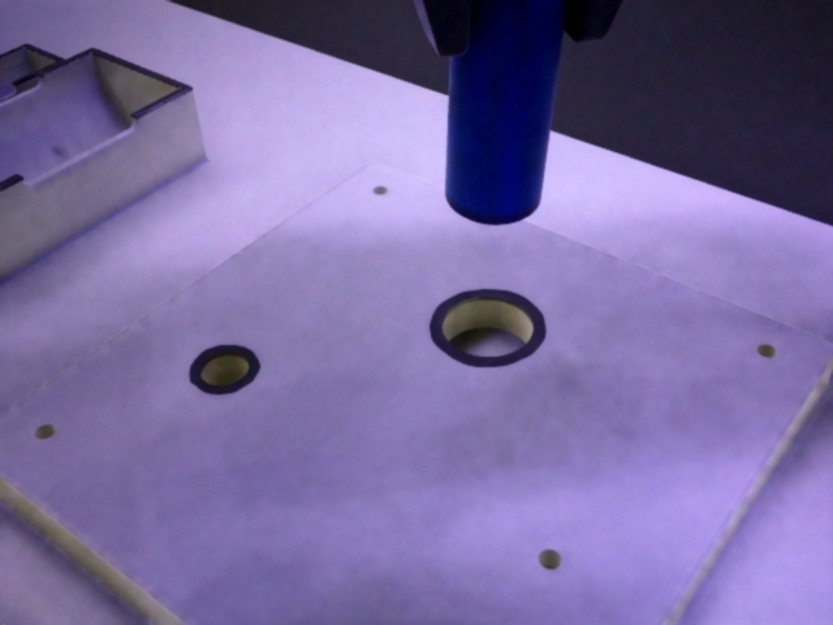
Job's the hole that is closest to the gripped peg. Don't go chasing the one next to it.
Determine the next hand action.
Swing the gripped peg's top 3 degrees to the left and 6 degrees away from the viewer, pivoting on its leading end. Move the gripped peg 1.6 mm away from the viewer. Then slide it straight in.
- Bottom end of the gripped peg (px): [492, 195]
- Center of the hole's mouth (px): [487, 325]
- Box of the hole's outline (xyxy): [441, 296, 533, 357]
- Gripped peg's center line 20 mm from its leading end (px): [501, 92]
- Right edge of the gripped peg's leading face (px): [541, 197]
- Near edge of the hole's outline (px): [486, 357]
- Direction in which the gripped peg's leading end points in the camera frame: [-0.01, 0.69, 0.73]
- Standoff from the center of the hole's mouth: 30.4 mm
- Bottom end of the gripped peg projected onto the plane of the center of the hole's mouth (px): [489, 331]
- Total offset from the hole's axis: 1.6 mm
